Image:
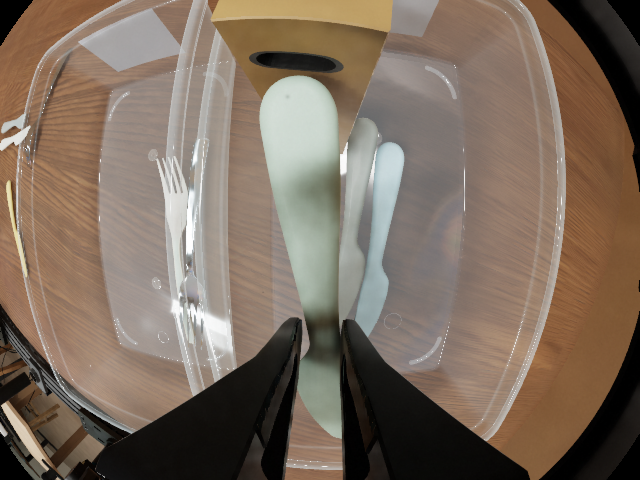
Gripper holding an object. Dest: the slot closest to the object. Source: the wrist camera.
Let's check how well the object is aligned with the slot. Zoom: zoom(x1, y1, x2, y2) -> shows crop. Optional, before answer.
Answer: zoom(60, 20, 420, 380)
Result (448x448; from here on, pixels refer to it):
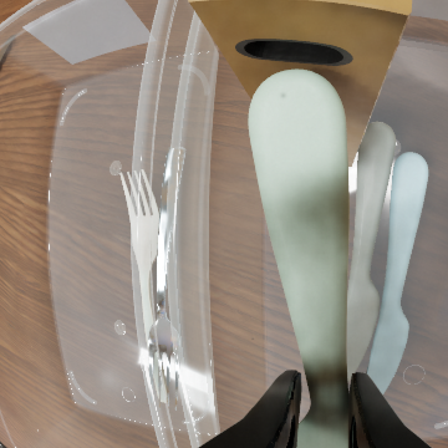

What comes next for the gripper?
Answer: Swing the object's back end 17° left and 8° to the near side, pivoting on its leading end. Move the object 2.1 mm to the near side. Then push it straight in.

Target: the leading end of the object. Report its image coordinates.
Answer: (289, 70)

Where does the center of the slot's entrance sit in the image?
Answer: (292, 51)

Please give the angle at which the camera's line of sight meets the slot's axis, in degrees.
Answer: 60°
